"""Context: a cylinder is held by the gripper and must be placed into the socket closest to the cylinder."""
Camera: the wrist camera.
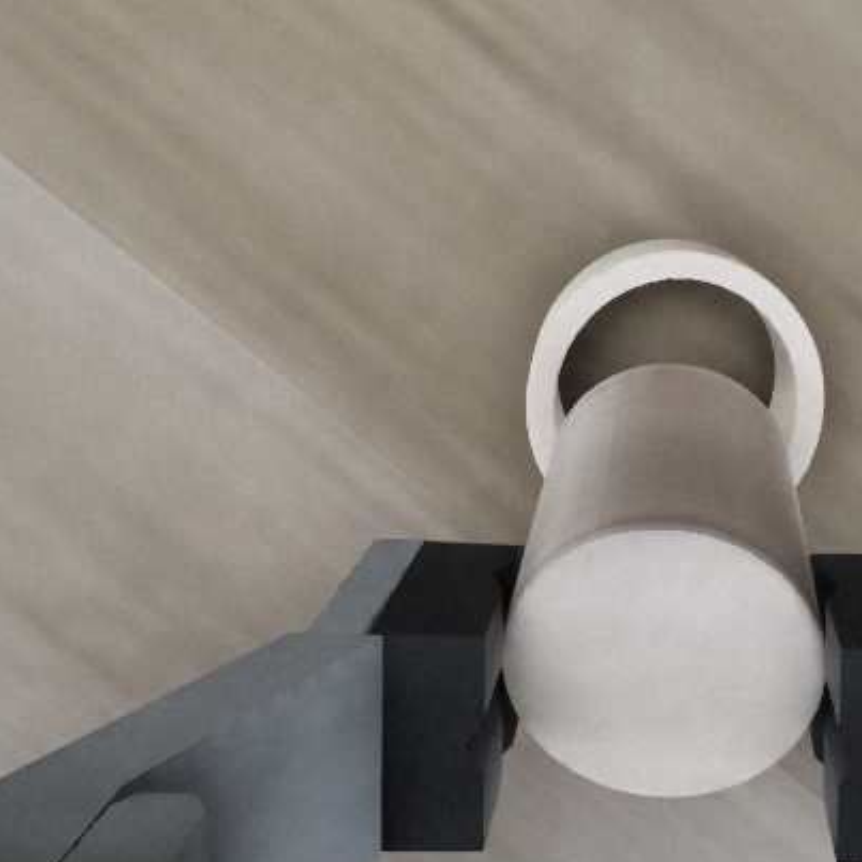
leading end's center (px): (670, 468)
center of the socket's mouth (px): (678, 403)
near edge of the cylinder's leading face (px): (634, 364)
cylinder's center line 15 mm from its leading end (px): (667, 556)
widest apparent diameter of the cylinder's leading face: 237 px
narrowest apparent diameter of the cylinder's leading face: 208 px
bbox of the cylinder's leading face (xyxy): [553, 360, 789, 569]
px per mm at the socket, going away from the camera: 7.5
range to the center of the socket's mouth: 11.5 cm
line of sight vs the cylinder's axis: 35 degrees
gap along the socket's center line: 0.81 cm
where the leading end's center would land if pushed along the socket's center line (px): (664, 444)
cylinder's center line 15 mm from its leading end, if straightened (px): (685, 524)

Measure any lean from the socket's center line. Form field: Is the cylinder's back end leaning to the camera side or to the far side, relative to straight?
The back end leans 11° to the far side.

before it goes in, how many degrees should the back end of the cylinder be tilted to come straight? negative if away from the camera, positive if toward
+11°

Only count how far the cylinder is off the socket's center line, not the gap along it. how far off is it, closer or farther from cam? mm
farther, 4.7 mm

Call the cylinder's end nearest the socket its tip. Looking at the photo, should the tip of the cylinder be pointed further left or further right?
It should be pointed further left.

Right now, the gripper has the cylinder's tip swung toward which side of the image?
Right
